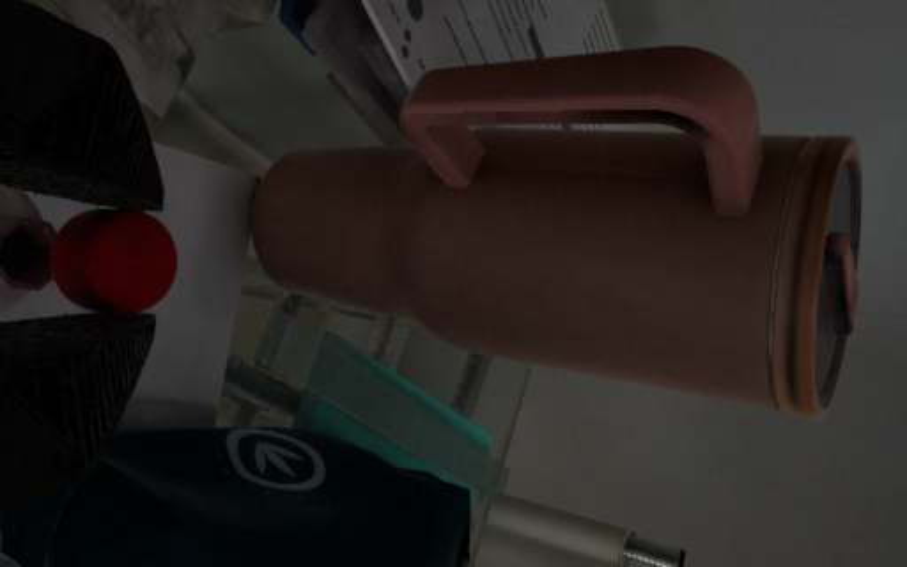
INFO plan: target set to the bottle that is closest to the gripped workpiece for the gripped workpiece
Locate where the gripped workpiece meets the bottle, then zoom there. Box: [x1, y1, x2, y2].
[0, 130, 240, 370]
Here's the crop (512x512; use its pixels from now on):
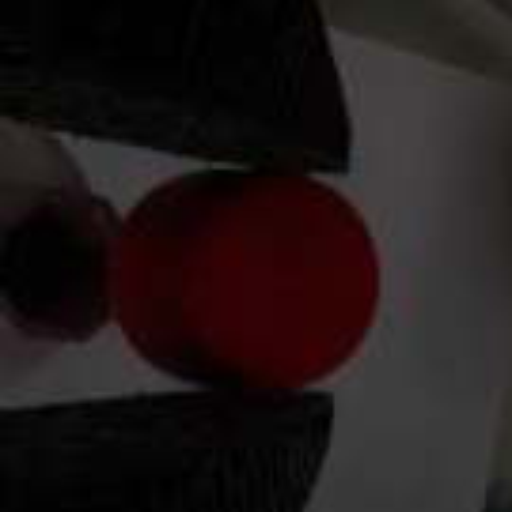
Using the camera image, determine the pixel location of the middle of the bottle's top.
[65, 265]
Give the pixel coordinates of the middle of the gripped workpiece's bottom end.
[208, 278]
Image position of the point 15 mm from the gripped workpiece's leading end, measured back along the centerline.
[290, 280]
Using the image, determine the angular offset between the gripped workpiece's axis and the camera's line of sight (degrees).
31°
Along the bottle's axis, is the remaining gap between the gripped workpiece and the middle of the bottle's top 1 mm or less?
No
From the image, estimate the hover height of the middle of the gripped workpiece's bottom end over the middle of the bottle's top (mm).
24.5 mm
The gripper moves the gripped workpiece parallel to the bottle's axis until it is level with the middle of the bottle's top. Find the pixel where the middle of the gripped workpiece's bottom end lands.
[86, 259]
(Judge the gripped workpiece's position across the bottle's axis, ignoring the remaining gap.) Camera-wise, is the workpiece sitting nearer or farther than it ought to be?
farther
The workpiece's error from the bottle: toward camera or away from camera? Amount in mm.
Away from camera, 2.4 mm.
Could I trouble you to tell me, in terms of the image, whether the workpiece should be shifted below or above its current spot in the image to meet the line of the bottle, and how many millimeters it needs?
Below, 1.0 mm
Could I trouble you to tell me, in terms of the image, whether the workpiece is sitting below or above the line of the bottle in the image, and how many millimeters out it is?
Above, 1.0 mm
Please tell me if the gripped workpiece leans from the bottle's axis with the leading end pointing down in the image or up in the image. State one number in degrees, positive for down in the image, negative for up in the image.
4
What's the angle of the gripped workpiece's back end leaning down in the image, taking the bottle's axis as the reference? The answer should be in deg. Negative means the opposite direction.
-4
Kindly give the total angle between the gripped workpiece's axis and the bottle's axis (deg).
4°
